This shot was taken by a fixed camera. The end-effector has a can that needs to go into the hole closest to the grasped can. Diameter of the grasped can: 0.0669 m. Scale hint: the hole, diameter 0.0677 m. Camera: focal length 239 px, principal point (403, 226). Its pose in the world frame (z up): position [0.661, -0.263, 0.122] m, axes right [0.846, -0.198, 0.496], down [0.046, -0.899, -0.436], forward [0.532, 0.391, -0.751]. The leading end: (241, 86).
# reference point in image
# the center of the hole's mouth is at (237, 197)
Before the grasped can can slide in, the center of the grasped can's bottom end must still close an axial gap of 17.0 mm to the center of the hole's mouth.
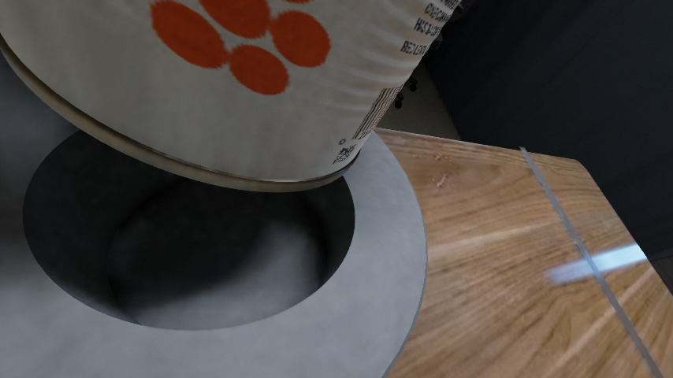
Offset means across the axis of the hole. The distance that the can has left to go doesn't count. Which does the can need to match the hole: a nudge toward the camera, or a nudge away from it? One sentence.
It needs a nudge toward the camera.
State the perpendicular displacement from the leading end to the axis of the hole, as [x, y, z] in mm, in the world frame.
[0.1, -23.1, 0.0]
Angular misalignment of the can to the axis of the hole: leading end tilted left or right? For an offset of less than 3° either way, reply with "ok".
Left
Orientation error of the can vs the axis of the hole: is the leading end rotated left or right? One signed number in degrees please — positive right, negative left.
-8.1
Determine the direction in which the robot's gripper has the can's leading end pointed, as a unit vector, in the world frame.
[-0.14, -0.07, -0.99]
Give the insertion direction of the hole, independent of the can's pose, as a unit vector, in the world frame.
[0.00, 0.00, -1.00]
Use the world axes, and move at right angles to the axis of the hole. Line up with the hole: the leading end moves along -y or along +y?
-y
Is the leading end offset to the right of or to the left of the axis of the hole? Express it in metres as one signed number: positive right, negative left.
0.002
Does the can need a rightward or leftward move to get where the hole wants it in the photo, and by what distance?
Leftward, 2 mm
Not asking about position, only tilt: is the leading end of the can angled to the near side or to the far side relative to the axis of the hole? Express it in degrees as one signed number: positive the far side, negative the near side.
-3.6
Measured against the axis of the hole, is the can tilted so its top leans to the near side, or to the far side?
Far side
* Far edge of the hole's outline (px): (235, 108)
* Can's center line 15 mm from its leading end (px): (252, 27)
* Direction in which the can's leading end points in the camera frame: [-0.59, 0.49, 0.64]
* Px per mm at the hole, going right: 4.4
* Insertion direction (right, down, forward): [-0.50, 0.44, 0.75]
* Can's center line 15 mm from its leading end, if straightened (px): (240, 25)
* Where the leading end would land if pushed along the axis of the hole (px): (242, 134)
